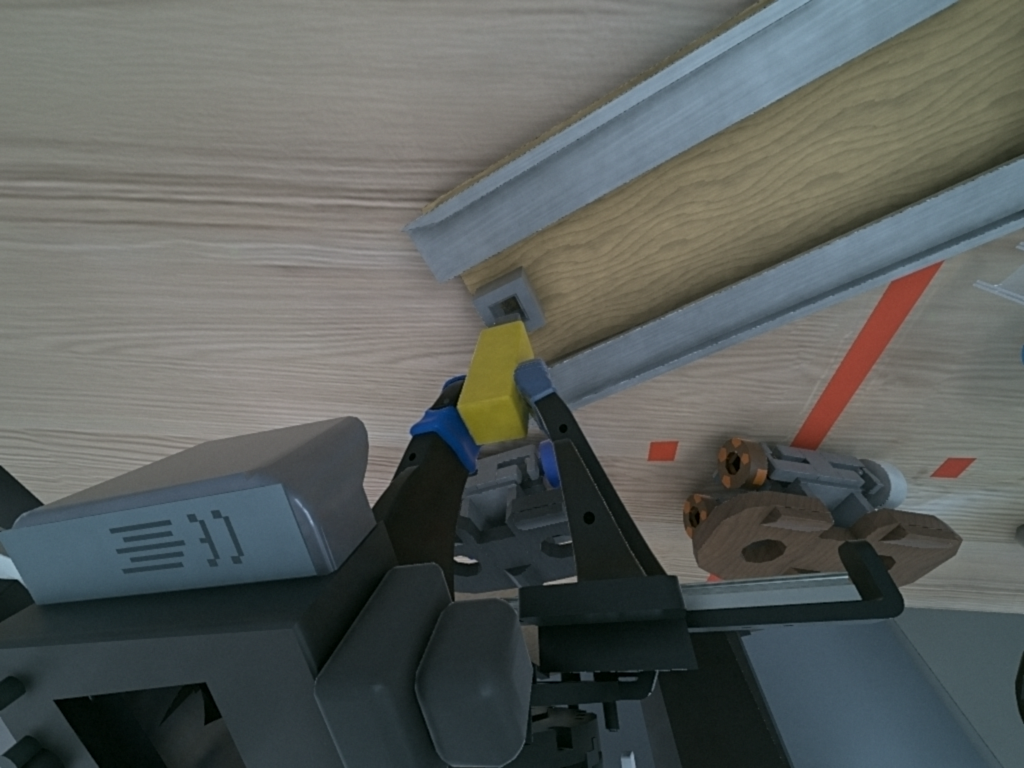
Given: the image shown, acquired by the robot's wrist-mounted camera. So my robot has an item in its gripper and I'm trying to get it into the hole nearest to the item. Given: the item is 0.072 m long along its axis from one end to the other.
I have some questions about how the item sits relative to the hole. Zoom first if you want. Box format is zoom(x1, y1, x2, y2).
zoom(430, 290, 550, 410)
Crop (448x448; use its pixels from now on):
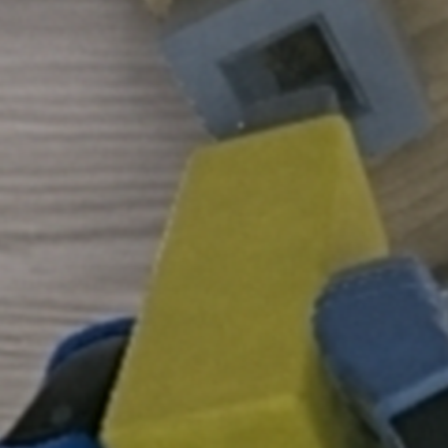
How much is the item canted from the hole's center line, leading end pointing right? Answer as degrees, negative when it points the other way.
2
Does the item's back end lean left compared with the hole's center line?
yes
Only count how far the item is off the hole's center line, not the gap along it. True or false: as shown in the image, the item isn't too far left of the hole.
True
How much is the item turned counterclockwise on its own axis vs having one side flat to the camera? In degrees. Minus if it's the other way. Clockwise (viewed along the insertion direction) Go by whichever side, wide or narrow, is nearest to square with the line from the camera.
28
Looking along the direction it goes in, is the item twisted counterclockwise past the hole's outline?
No.
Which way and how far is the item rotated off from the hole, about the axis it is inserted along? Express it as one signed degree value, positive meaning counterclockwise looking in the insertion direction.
-10°
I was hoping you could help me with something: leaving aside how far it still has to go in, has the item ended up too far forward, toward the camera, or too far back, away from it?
back
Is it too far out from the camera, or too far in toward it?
Too far out from the camera, 2.4 mm.
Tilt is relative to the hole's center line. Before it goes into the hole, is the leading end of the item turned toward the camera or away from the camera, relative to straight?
toward
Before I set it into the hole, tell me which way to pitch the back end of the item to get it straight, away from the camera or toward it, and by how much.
Toward the camera by 3°
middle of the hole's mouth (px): [295, 87]
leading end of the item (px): [304, 125]
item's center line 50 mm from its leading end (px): [260, 353]
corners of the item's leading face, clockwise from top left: [252, 99], [330, 79], [354, 151], [278, 169]
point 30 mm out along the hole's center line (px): [280, 190]
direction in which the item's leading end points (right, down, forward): [0.09, -0.60, 0.79]
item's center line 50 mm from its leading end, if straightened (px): [279, 334]
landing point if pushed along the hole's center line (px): [306, 105]
